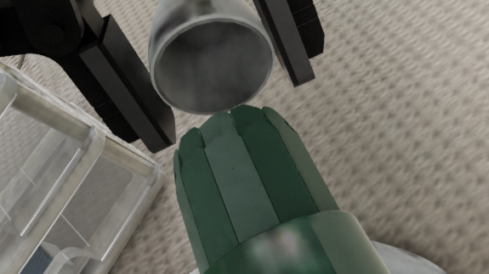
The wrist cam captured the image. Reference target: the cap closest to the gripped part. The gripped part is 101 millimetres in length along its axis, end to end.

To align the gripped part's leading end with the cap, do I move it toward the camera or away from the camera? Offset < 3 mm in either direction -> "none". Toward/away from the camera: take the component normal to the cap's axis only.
none

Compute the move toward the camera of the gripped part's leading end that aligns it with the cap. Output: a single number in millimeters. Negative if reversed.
0.5

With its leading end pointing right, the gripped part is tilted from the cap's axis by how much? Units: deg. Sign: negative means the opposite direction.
-6

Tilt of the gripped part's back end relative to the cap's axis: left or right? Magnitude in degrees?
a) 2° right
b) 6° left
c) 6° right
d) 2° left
c

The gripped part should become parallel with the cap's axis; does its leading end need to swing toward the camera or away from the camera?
Away

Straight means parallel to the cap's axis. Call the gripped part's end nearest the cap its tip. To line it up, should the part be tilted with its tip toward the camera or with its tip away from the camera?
Tilt it 10° with its tip away from the camera.

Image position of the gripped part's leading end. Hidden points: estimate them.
(229, 142)

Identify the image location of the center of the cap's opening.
(215, 70)

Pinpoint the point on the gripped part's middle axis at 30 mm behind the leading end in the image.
(276, 251)

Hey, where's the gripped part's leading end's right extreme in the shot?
(283, 120)

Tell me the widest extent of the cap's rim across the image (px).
113 px

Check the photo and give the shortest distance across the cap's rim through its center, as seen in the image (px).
88 px

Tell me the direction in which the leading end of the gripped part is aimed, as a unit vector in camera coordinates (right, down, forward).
[-0.37, -0.71, 0.60]

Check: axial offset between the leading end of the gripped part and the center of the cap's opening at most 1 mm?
No

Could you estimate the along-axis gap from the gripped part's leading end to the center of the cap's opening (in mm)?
29.7 mm

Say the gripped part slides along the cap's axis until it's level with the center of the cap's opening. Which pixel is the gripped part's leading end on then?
(209, 73)
